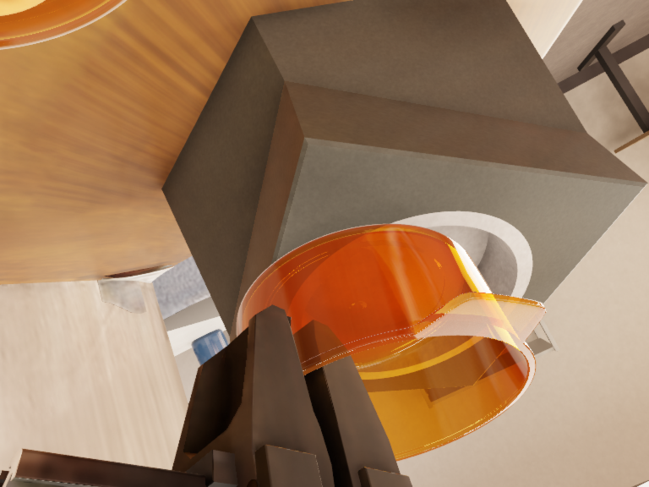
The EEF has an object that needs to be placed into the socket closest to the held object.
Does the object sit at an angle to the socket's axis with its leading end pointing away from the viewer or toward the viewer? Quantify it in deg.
toward, 2.1°
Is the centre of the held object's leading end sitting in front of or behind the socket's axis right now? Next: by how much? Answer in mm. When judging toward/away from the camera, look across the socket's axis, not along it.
in front, 19.6 mm
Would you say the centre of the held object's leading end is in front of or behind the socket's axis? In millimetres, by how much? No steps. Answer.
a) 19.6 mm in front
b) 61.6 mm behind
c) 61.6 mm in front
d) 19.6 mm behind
a
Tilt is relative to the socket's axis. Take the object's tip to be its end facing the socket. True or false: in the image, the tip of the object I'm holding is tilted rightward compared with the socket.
True
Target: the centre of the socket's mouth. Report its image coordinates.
(411, 310)
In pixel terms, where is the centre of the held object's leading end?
(356, 305)
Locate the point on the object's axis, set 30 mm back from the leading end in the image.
(381, 388)
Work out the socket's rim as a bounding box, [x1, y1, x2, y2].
[301, 225, 517, 372]
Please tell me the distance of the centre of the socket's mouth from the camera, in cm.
17.4 cm
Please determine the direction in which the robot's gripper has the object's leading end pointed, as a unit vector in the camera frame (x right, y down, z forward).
[-0.19, -0.71, 0.68]
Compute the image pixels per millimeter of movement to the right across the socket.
2.7
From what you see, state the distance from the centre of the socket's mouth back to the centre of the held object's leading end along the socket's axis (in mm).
3.7 mm
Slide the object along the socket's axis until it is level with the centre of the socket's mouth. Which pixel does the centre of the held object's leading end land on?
(353, 297)
